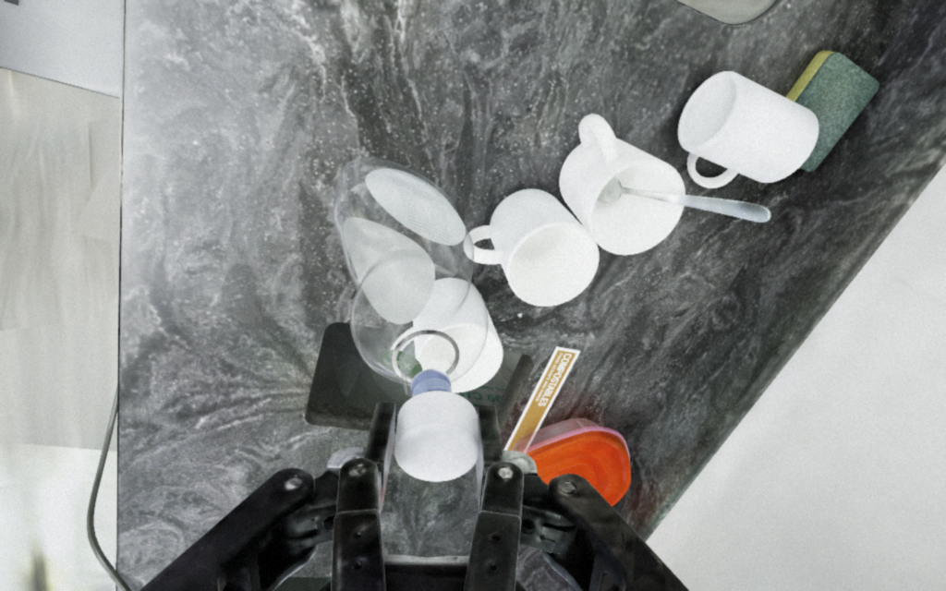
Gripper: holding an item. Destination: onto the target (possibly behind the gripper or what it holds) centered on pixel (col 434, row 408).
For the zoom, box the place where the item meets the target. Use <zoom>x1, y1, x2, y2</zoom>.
<zoom>360, 340, 500, 480</zoom>
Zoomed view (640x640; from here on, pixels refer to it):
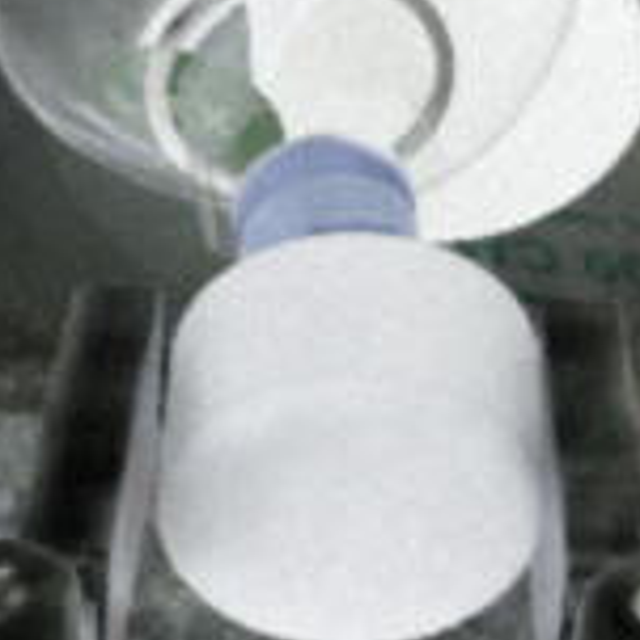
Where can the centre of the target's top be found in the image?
(340, 313)
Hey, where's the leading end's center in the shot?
(355, 366)
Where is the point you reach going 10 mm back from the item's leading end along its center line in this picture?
(353, 455)
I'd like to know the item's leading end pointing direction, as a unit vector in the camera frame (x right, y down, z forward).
[-0.04, -0.53, 0.85]
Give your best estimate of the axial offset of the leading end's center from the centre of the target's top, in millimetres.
9.0
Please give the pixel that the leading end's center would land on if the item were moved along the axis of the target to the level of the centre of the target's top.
(344, 294)
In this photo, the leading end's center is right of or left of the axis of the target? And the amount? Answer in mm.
0.6 mm right
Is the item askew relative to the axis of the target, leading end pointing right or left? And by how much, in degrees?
8° right
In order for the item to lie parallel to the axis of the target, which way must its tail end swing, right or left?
Right
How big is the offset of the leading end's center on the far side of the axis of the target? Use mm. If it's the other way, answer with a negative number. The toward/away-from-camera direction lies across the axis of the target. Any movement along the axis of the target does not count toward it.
-2.3
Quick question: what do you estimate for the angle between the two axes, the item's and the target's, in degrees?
8
